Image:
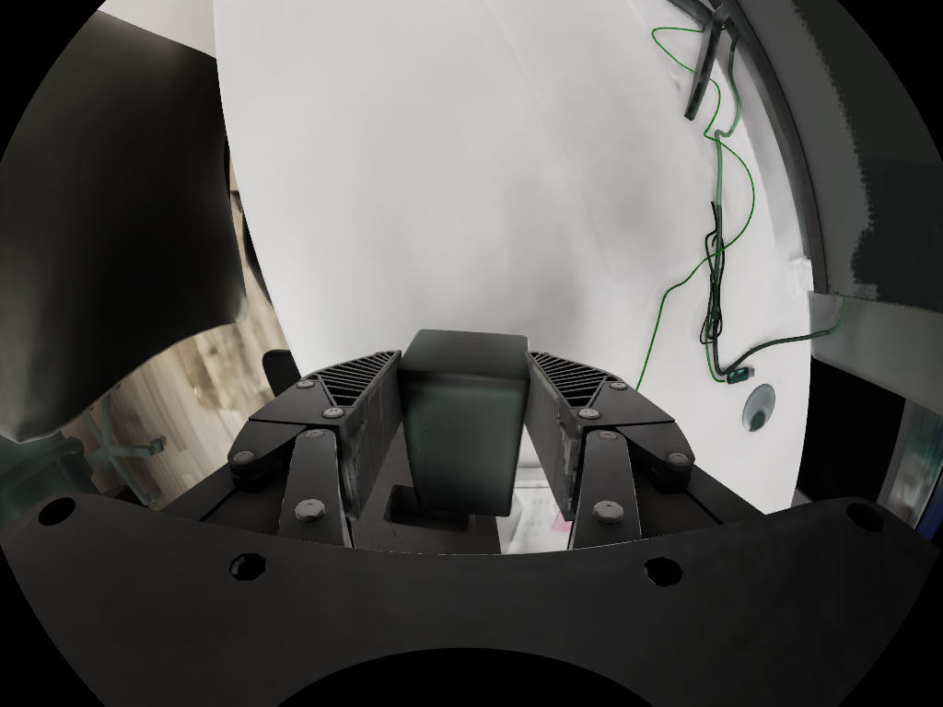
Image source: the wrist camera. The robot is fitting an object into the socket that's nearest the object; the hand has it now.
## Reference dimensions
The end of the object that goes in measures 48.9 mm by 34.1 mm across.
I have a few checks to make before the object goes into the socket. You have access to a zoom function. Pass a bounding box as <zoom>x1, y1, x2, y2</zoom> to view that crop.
<zoom>360, 327, 740, 707</zoom>
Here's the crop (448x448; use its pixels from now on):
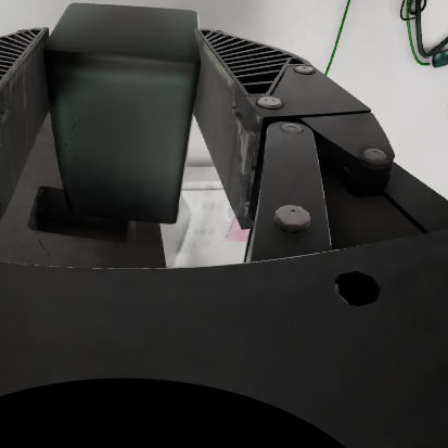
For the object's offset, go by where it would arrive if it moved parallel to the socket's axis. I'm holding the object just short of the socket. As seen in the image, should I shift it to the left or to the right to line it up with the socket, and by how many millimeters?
To the left, 18 mm
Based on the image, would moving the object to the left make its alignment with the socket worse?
No
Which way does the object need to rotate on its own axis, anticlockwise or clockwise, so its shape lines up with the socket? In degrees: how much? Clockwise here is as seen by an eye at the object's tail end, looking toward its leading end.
Anticlockwise, 7.2°
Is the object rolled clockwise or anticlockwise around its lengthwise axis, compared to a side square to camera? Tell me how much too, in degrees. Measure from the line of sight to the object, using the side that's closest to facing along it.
Clockwise, 6.9°
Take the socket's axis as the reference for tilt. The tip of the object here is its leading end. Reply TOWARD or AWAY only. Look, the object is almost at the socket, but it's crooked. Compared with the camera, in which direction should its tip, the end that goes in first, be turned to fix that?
TOWARD
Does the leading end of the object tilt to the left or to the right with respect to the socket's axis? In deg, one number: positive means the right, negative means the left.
7.9
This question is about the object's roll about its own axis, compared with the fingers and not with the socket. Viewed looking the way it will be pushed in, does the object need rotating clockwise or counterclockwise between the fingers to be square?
counterclockwise
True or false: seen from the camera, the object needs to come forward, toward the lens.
False
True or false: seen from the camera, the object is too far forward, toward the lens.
True
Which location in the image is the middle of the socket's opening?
(83, 213)
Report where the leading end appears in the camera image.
(126, 191)
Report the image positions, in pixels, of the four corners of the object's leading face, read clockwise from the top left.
(83, 160), (179, 169), (176, 226), (68, 214)
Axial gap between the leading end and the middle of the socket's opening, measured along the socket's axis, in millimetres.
20 mm
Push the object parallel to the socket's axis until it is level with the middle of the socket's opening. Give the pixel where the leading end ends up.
(119, 223)
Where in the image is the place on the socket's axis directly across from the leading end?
(88, 181)
